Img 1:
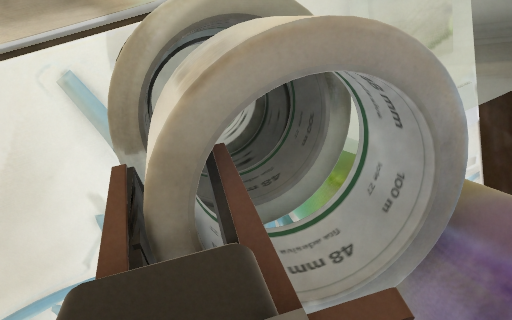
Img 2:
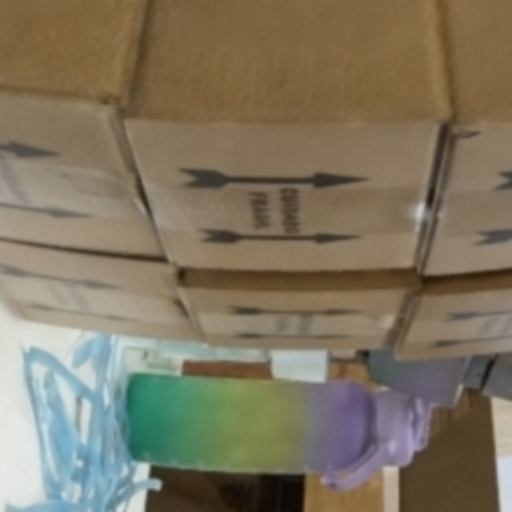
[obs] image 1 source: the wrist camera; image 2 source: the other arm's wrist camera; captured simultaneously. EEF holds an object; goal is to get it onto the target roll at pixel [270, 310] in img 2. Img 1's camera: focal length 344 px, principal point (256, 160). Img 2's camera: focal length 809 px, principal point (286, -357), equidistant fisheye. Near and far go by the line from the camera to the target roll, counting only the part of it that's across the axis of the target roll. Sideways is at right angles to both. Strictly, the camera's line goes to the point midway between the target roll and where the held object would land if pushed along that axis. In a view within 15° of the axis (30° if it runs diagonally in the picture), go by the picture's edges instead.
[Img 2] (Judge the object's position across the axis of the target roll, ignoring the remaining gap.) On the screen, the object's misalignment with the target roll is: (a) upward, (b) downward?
(b) downward
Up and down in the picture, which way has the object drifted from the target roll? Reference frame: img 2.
Down
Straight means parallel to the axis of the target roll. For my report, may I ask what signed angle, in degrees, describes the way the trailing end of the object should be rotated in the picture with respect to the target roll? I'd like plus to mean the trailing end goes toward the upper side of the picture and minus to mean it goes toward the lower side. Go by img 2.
+5°
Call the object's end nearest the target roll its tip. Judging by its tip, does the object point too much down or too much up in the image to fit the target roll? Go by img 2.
up
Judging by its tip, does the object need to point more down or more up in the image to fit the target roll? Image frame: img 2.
down
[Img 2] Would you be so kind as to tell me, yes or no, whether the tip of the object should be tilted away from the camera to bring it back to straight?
No
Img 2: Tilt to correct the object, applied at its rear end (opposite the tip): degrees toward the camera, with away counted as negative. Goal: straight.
-4°
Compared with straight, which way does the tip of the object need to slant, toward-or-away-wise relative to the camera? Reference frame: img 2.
Toward the camera
